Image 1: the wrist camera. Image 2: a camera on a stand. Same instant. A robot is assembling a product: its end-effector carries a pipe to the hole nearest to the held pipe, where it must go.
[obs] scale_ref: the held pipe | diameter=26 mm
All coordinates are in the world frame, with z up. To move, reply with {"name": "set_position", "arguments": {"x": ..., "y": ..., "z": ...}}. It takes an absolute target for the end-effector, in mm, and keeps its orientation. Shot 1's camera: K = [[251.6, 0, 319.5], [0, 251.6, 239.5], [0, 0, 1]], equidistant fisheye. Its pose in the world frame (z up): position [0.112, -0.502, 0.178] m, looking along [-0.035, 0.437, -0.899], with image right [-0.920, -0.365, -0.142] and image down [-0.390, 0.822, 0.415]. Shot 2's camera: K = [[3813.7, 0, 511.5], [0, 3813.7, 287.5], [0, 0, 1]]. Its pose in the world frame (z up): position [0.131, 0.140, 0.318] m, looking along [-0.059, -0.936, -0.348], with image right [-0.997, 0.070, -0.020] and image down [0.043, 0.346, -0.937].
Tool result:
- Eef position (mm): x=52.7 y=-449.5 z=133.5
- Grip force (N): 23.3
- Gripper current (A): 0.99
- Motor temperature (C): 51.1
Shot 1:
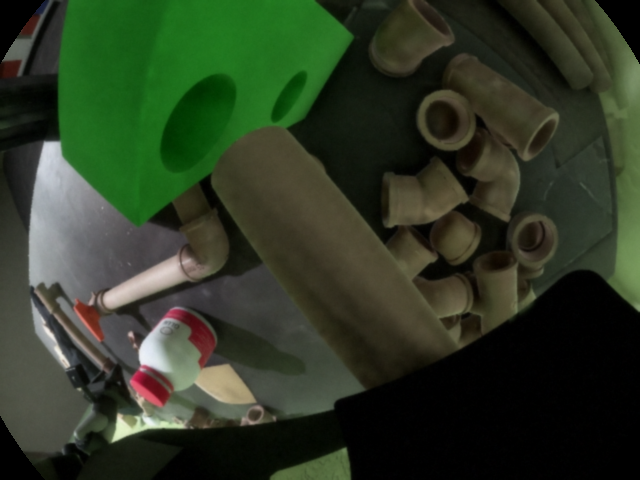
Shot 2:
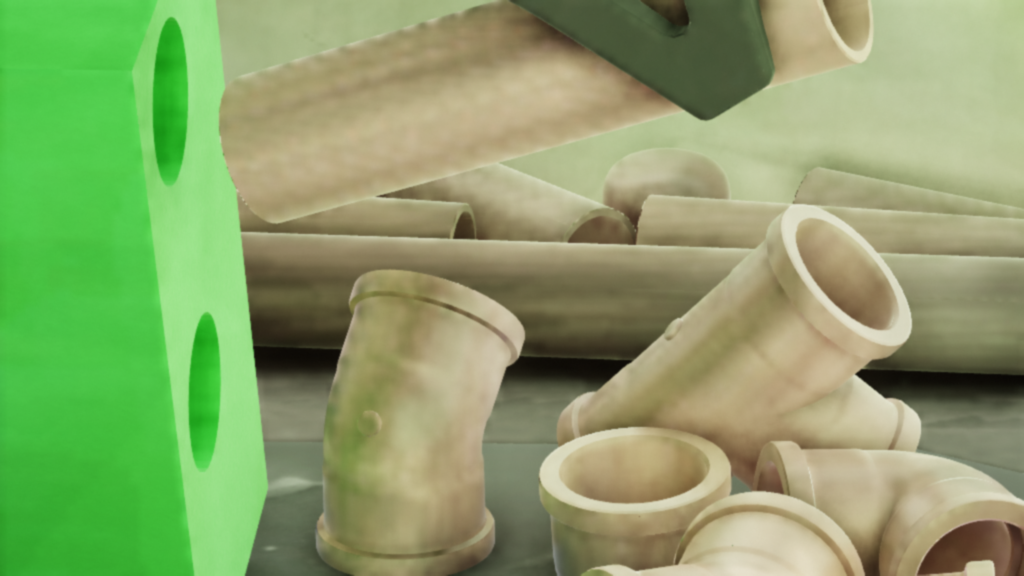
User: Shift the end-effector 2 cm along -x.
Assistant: {"name": "set_position", "arguments": {"x": 32.7, "y": -449.5, "z": 133.5}}
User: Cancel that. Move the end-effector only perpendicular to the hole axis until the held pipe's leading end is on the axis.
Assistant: {"name": "set_position", "arguments": {"x": 52.0, "y": -453.2, "z": 140.6}}
